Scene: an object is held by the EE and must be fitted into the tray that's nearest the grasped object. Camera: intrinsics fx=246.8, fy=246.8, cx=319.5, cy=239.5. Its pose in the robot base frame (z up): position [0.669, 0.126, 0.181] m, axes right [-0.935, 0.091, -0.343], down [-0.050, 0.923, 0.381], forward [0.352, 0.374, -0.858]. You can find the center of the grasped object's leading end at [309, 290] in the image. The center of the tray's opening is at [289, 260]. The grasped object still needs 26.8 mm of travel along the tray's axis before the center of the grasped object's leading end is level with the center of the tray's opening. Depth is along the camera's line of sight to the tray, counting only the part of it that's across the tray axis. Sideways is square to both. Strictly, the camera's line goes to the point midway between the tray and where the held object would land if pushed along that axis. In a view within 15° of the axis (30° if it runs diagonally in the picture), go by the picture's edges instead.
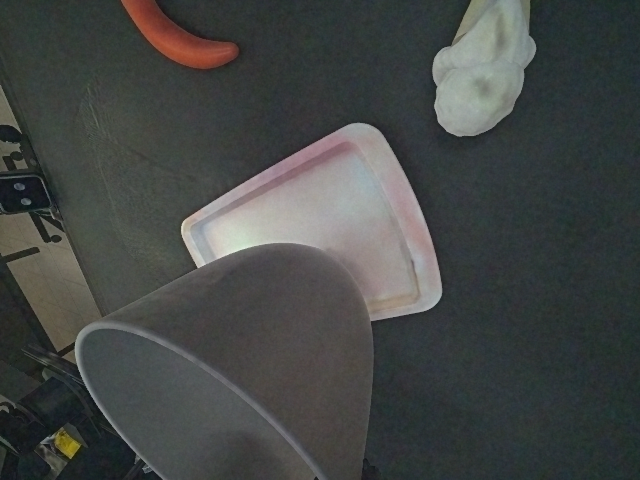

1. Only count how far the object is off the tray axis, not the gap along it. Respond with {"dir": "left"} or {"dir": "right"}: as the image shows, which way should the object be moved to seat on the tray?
{"dir": "left"}
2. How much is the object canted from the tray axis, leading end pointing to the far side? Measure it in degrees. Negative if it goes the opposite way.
-1
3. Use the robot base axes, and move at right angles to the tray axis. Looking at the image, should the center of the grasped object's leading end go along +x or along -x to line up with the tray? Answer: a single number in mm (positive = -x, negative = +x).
-29.0
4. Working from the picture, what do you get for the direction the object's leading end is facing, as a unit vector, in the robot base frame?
[-0.03, 0.00, -1.00]
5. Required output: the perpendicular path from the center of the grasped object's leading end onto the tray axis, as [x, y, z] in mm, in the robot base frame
[29.0, -9.5, 0.0]
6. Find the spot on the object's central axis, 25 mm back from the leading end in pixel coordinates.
[294, 311]
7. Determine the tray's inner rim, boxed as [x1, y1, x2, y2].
[184, 131, 430, 333]
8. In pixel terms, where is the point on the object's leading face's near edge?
[339, 259]
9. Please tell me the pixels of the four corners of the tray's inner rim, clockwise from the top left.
[184, 229], [360, 131], [430, 302], [249, 333]
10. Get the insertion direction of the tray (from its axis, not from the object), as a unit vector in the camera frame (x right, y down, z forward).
[0.34, -0.38, 0.86]
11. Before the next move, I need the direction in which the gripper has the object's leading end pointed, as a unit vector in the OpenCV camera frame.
[0.37, -0.38, 0.85]
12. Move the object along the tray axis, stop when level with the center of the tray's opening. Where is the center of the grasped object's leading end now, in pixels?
[321, 273]
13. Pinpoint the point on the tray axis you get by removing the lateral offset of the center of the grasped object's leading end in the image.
[274, 276]
